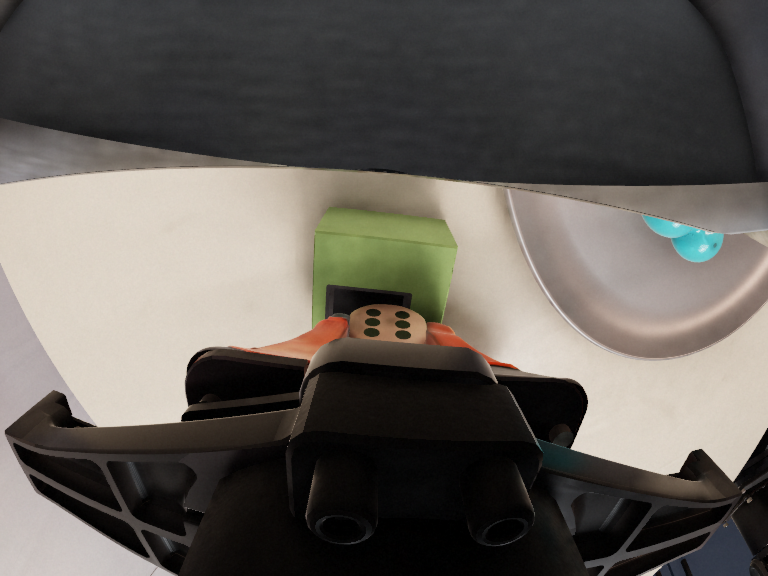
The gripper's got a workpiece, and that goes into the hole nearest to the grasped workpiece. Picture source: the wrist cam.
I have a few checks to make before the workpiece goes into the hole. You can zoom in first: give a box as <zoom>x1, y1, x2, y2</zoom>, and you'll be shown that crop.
<zoom>280, 220, 500, 440</zoom>
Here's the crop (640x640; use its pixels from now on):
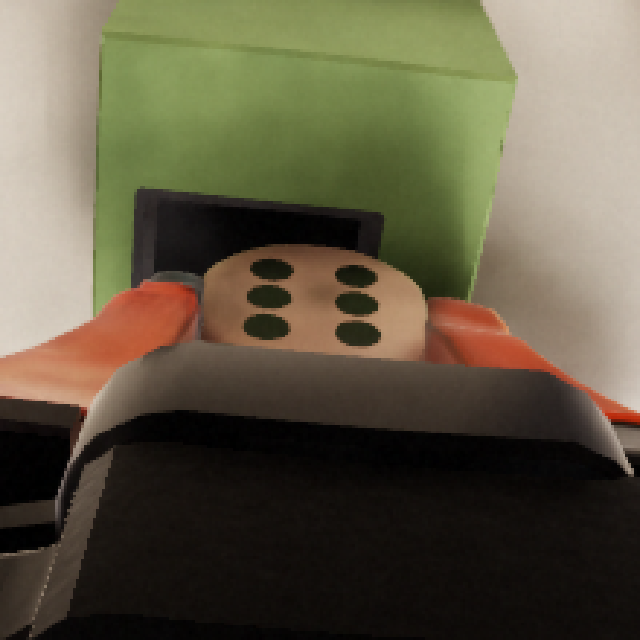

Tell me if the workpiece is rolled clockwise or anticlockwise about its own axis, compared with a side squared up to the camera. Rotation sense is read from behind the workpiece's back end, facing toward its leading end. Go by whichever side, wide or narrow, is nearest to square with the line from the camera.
clockwise

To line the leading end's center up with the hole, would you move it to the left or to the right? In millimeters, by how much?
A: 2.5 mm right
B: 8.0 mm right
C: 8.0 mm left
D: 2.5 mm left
C

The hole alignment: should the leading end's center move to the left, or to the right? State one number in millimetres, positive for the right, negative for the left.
-8.0

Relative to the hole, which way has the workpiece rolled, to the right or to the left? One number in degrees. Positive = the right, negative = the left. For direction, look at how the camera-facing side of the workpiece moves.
-2.1

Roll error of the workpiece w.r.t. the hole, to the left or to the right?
left

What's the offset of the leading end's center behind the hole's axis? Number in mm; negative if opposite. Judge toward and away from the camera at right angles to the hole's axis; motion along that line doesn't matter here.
3.1

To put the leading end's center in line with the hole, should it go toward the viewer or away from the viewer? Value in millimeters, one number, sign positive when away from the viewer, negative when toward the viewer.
-3.1

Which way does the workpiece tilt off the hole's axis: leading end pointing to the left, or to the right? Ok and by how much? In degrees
right, 0.7°
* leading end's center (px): (306, 333)
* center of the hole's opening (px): (248, 309)
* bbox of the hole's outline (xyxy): [136, 196, 374, 409]
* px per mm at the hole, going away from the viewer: 6.2
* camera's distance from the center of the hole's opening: 14.7 cm
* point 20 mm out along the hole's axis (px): (239, 399)
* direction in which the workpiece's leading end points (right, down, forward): [0.02, -0.46, 0.89]

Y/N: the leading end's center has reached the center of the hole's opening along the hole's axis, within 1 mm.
yes
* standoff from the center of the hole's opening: 0.4 mm
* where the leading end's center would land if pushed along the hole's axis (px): (306, 331)
